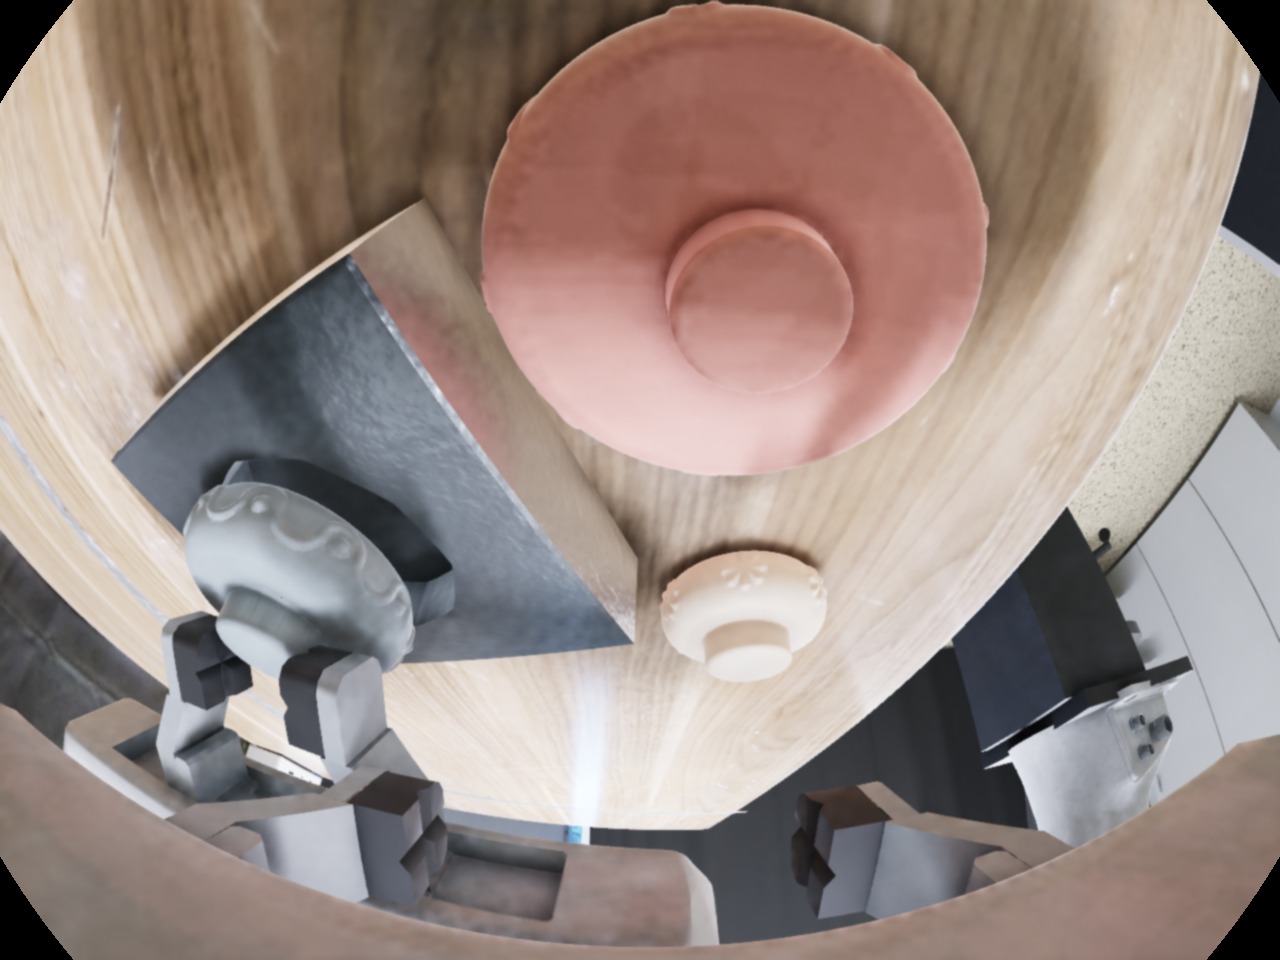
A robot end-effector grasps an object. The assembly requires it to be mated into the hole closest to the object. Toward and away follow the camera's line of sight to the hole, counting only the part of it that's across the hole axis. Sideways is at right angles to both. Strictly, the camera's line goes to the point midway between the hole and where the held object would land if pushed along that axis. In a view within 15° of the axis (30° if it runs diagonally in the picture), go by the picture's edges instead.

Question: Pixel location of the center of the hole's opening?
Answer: (330, 557)
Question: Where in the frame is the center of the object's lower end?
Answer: (308, 564)
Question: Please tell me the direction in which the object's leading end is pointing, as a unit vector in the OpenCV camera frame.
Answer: [0.04, -0.66, 0.75]
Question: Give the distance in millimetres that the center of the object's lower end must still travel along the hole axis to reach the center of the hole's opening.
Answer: 3.2 mm
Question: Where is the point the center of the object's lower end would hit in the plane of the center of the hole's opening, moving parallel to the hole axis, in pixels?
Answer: (313, 553)
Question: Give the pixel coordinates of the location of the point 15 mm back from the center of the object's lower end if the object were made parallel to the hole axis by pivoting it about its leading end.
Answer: (285, 616)
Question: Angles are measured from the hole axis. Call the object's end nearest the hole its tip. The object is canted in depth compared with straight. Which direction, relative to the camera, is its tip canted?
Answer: Away from the camera
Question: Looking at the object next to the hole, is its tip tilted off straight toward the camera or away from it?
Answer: Its tip is tilted off away from the camera.
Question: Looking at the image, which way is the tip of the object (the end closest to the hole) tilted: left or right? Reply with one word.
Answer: right
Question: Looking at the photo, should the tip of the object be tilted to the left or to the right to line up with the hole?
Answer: To the left.
